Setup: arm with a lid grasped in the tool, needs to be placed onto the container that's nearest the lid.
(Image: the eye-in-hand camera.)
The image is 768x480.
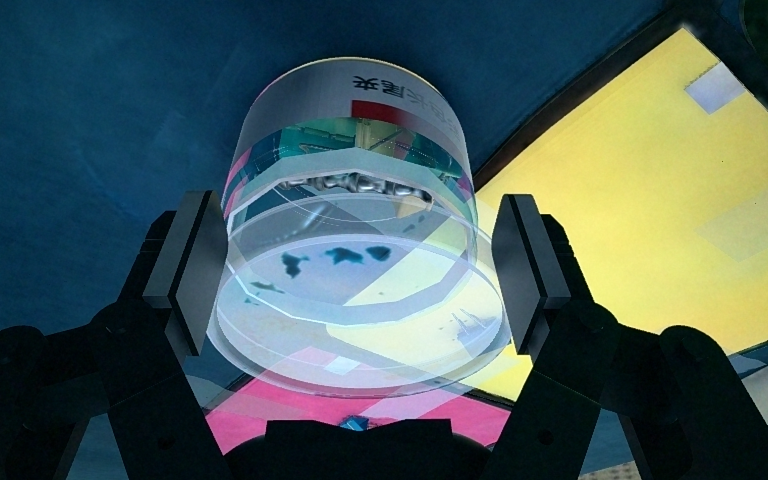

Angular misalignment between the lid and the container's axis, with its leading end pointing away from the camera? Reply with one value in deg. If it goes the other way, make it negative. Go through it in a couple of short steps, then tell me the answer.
Leading end at (361, 301)
10 mm back along its center line: (361, 325)
If it were straight, that would be at (361, 326)
The difference has a component of 0.3 px toward the camera
At about 1.54 px/mm, that's 0.3 / 1.54 = 0.2 mm
Its rear end leans asin(0.2 / 10) = 1° that way, so its leading end points away from the camera
Answer: 1

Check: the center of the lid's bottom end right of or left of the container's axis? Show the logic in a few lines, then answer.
Leading end at (361, 301), container at (350, 263)
Gap along the axis ≈ 20.2 mm
Pushed straight on, it lands at (362, 255)
Its miss has a component of 12.2 px right
Scale that way ≈ 2.65 px/mm
Offset = 12.2 / 2.65 = 4.6 mm
Answer: Right

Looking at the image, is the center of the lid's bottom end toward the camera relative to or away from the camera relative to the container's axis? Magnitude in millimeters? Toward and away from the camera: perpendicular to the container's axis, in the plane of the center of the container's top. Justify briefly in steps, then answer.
Leading end at (361, 301), container at (350, 263)
Gap along the axis ≈ 20.2 mm
Pushed straight on, it lands at (362, 255)
Its miss has a component of 7.8 px toward the camera
Scale that way ≈ 1.63 px/mm
Offset = 7.8 / 1.63 = 4.8 mm
Answer: 4.8 mm toward

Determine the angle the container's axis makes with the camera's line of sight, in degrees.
52
